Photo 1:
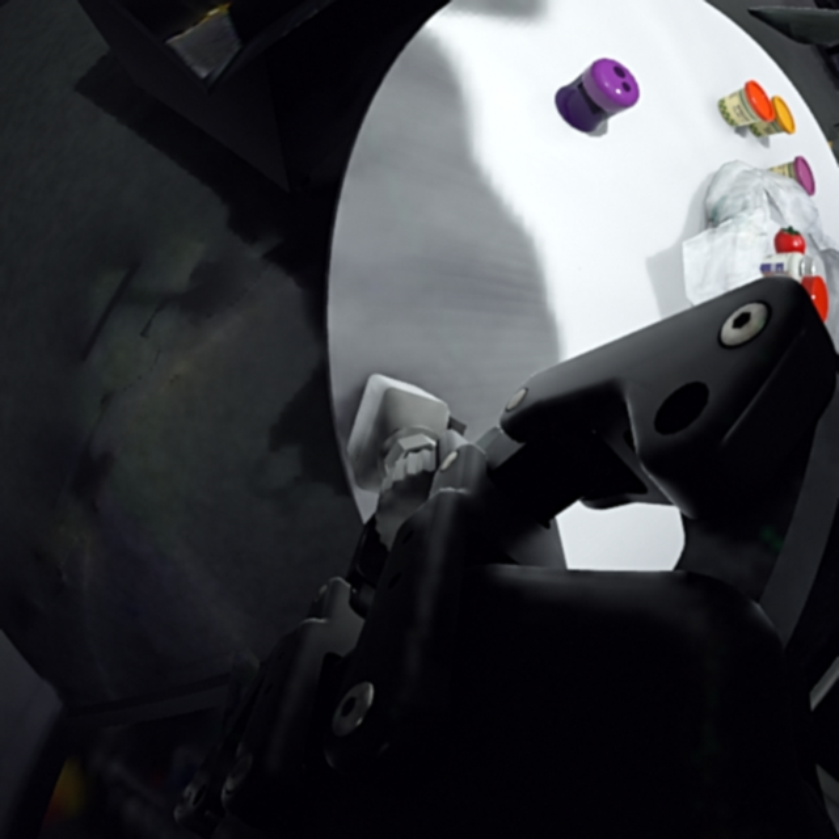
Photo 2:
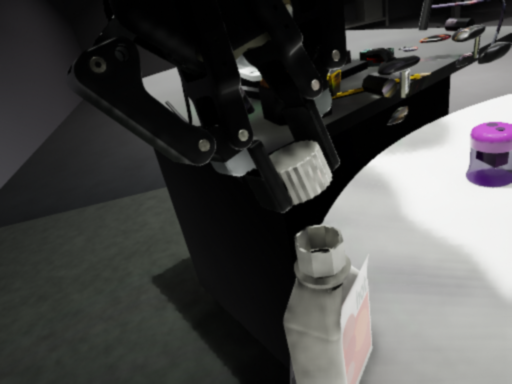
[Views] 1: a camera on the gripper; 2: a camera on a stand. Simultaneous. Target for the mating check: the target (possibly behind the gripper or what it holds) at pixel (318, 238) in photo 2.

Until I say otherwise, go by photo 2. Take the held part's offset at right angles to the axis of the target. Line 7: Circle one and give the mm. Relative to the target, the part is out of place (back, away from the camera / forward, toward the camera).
Back, away from the camera, 4.8 mm
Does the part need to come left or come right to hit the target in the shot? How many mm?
Right, 4.6 mm
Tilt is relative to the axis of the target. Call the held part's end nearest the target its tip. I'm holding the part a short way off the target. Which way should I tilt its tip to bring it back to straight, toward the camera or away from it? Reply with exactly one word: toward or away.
away
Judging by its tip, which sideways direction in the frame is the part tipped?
Right
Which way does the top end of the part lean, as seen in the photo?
Left
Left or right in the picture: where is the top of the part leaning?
Left
